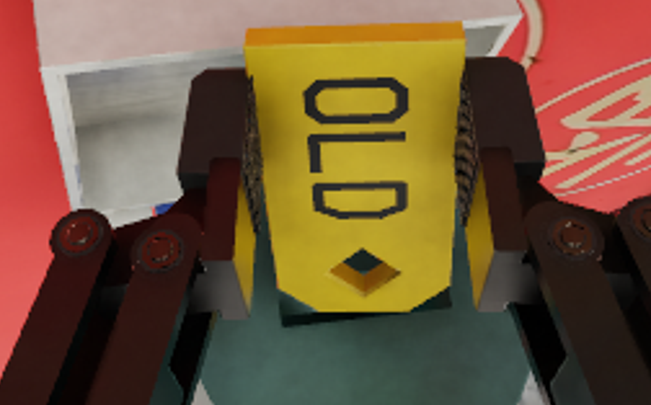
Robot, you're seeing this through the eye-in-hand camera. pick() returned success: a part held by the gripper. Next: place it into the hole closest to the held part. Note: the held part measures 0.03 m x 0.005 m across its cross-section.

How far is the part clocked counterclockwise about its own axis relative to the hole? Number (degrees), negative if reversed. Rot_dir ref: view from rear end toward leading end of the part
-11.5
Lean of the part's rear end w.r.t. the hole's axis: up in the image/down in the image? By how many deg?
20.7° up
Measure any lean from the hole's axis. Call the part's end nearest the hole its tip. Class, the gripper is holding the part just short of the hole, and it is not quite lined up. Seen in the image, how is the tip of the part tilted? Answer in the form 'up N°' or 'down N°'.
down 20.7°
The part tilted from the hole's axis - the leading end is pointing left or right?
right
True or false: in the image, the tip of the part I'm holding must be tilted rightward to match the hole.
False
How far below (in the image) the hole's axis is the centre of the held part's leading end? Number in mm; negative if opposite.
3.8
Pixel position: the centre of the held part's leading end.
(364, 301)
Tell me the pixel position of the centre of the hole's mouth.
(365, 294)
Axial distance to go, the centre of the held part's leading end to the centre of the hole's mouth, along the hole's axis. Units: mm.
8.6 mm
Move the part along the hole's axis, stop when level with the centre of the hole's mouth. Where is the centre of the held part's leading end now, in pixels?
(355, 313)
